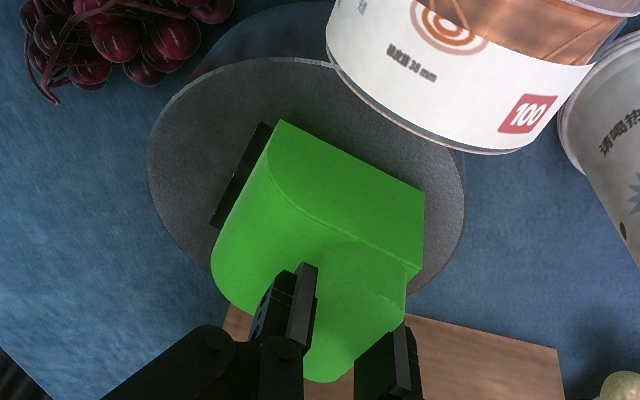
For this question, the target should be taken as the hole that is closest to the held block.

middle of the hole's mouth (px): (300, 210)
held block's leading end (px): (318, 207)
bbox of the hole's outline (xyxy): [208, 120, 404, 282]
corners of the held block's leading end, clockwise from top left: (280, 118), (424, 192), (348, 278), (225, 221)
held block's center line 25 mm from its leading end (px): (307, 252)
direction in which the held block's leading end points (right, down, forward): [0.17, -0.65, 0.74]
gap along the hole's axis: 3 mm
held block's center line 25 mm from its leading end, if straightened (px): (307, 251)
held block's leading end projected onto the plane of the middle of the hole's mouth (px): (319, 203)
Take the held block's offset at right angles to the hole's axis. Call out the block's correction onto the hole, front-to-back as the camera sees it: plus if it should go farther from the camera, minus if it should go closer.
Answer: +7 mm
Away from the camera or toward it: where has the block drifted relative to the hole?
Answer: Toward it
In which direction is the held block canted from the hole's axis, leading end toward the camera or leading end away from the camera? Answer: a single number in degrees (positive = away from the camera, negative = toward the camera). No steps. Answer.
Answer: -1.4
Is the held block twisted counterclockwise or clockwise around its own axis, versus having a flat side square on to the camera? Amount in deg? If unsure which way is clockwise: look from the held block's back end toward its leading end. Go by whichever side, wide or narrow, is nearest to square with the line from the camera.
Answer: clockwise, 15.6°
